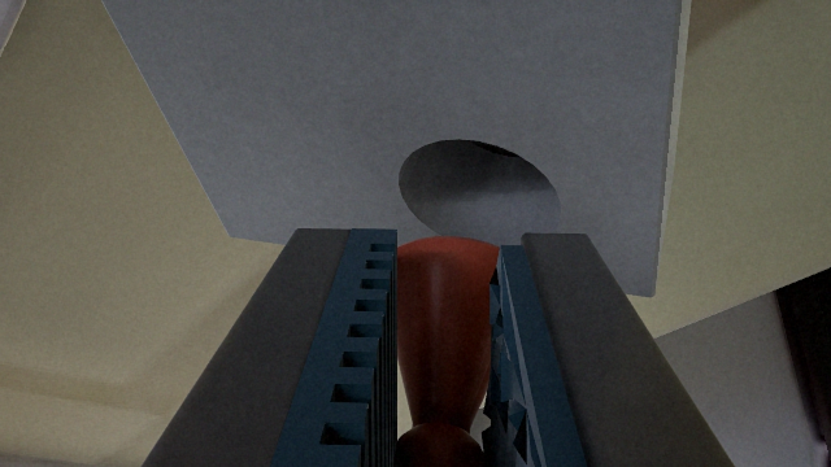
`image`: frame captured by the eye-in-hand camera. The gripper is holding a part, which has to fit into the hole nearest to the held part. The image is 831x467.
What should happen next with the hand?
Swing the part's rear end 11° left, pivoting on its leading end. Move the part 1.6 mm closer to the camera. Then slide it straight in.
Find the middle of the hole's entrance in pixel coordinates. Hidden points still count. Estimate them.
(477, 199)
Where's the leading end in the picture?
(455, 277)
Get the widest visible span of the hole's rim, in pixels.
167 px
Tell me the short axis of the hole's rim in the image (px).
104 px
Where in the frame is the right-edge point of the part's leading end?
(532, 289)
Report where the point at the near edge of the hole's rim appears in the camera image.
(495, 145)
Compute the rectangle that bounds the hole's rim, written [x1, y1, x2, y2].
[398, 139, 560, 251]
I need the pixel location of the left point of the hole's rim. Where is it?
(398, 173)
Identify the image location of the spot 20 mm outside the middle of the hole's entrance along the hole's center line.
(427, 350)
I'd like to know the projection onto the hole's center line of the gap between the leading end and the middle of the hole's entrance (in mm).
9.8 mm
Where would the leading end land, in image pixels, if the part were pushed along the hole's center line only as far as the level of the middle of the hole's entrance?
(477, 208)
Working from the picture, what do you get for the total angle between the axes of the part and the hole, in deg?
11°
